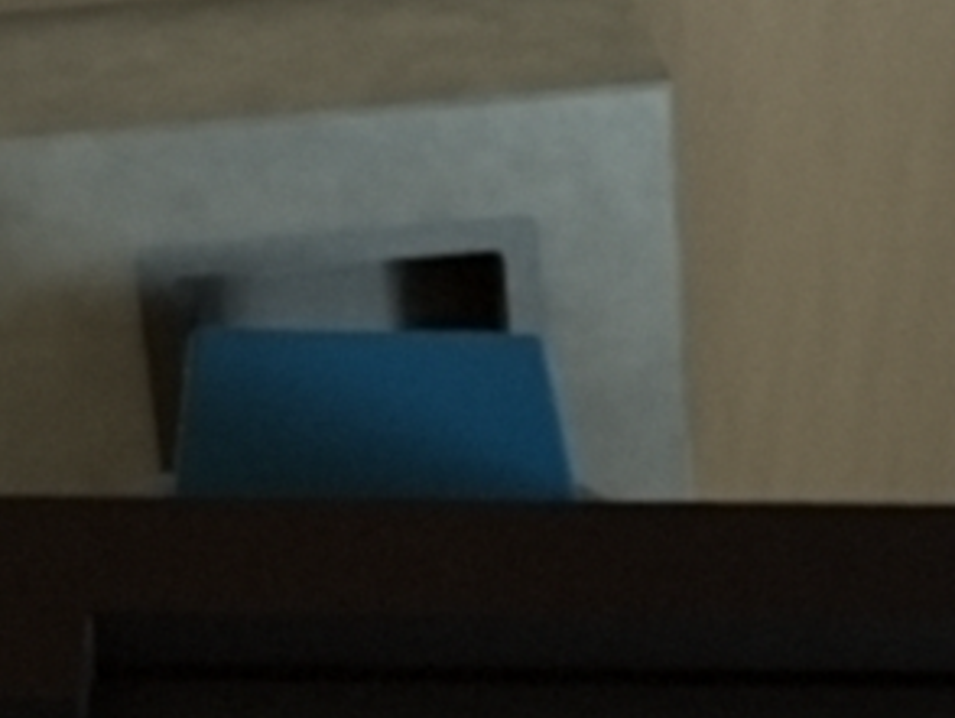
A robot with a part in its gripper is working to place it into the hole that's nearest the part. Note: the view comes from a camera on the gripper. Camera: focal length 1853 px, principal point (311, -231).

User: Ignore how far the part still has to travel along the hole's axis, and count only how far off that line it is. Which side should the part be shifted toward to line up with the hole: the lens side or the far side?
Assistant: the far side
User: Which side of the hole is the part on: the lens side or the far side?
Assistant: the lens side
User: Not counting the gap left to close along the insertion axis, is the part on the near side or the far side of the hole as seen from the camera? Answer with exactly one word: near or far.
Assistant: near
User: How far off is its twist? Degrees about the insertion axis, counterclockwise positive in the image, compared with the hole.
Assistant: -7
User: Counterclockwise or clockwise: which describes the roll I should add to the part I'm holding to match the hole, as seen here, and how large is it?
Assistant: Counterclockwise, 7°.
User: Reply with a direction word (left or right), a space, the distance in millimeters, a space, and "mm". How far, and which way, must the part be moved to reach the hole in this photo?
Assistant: left 0.8 mm
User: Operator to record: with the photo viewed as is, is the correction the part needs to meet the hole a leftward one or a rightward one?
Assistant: Leftward
